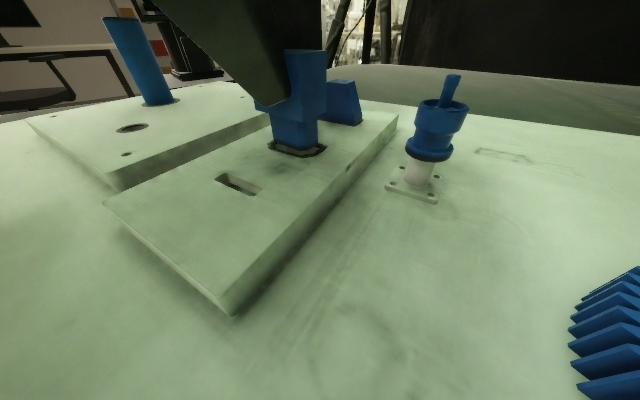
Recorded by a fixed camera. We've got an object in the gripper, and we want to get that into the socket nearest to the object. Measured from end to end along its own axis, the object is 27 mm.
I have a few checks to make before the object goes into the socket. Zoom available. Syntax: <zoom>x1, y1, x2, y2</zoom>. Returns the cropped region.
<zoom>190, 20, 350, 180</zoom>
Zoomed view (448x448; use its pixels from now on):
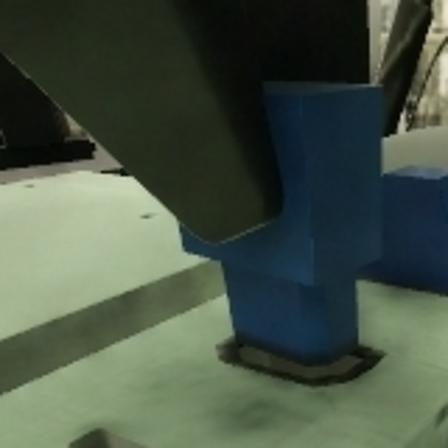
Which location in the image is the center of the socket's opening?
[294, 354]
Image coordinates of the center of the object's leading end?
[290, 342]
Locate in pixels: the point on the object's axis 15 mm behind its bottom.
[276, 216]
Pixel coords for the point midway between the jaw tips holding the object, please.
[295, 215]
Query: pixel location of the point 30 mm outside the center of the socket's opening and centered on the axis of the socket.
[268, 88]
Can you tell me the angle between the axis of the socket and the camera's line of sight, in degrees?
65
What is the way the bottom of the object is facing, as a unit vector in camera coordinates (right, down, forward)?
[0.02, 0.76, 0.65]
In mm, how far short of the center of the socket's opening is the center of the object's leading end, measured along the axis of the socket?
4 mm
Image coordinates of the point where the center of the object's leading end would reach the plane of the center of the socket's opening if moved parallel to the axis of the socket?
[293, 369]
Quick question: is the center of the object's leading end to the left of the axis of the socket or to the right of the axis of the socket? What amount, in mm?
0 mm
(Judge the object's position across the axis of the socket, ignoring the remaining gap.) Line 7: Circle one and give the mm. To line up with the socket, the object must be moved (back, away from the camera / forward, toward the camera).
Back, away from the camera, 5 mm
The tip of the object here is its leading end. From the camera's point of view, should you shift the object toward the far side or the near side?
The far side
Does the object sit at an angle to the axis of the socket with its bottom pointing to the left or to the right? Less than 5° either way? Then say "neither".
neither
